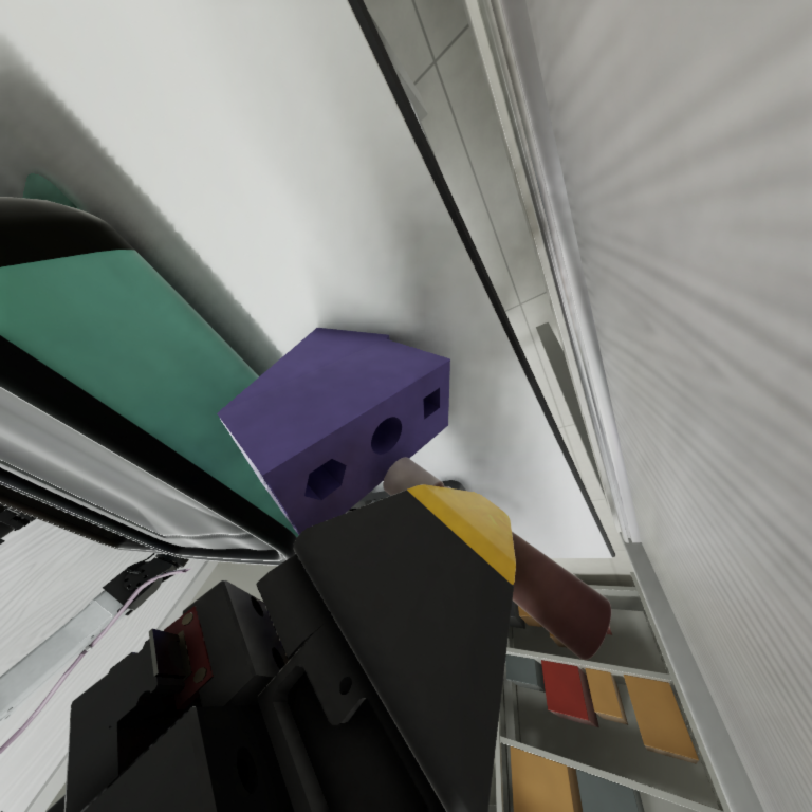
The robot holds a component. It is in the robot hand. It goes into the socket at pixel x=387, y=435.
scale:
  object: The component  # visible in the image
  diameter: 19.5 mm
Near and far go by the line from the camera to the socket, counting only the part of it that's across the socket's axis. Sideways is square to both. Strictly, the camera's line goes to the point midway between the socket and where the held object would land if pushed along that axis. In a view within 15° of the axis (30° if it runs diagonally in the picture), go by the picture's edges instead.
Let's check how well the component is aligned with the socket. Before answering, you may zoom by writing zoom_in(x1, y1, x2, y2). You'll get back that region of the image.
zoom_in(330, 390, 460, 520)
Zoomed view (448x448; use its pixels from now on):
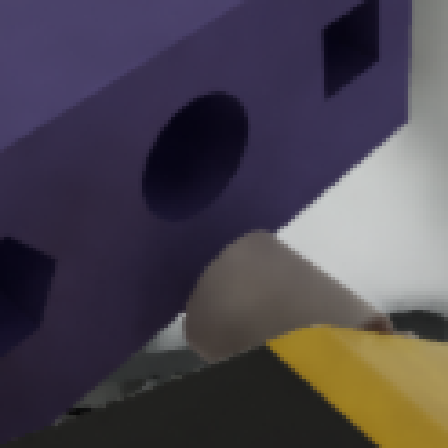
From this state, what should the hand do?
Swing the component's tail end 4° to the near side, pivoting on its leading end. Shift the component 12.5 mm toward the top of the picture and 12.0 mm to the near side. Then push it straight in.
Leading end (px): [228, 287]
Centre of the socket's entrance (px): [198, 157]
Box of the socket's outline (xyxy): [142, 92, 248, 221]
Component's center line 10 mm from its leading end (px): [280, 327]
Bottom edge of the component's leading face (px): [188, 344]
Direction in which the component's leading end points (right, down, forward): [-0.73, -0.42, 0.54]
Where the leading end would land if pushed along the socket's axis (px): [187, 256]
